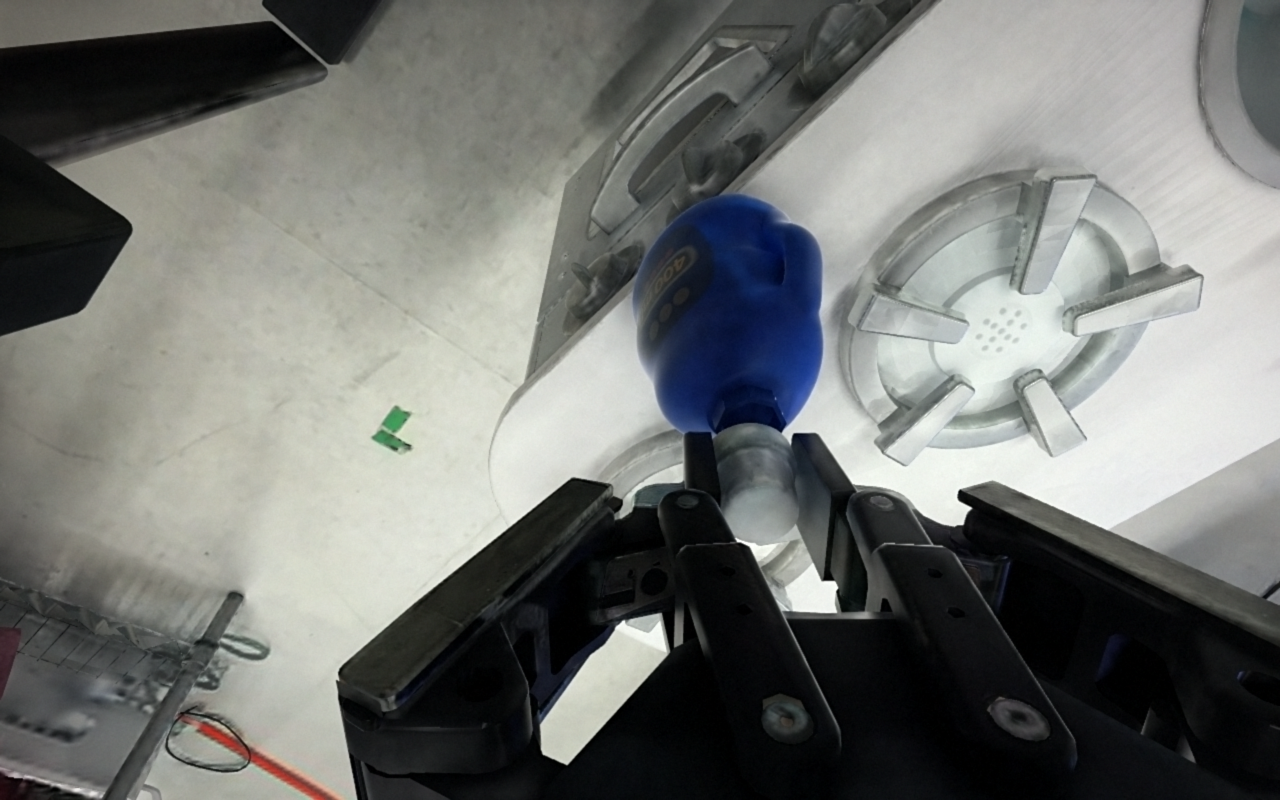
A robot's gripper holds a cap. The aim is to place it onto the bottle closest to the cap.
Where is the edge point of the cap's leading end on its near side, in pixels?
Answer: (736, 423)

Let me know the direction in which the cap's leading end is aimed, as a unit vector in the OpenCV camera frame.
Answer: [0.01, -0.48, 0.88]

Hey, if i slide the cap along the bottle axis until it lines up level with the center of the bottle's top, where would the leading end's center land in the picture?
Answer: (743, 447)

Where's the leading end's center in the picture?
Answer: (747, 460)

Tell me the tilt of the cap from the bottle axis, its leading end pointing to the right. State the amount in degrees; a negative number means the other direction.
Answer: +1

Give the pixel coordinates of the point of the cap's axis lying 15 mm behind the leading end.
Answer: (755, 493)

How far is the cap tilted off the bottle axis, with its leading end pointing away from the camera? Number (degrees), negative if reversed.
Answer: +6

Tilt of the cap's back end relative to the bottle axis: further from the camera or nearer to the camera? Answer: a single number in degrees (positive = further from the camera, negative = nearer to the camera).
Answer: -6

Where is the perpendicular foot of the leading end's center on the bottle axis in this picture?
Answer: (754, 439)

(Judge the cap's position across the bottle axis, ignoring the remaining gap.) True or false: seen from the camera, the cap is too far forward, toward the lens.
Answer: False

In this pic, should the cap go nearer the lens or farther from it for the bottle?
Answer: Nearer

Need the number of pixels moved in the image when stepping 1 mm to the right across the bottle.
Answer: 3.7

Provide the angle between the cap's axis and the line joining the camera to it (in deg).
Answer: 35

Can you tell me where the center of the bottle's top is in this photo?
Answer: (750, 427)
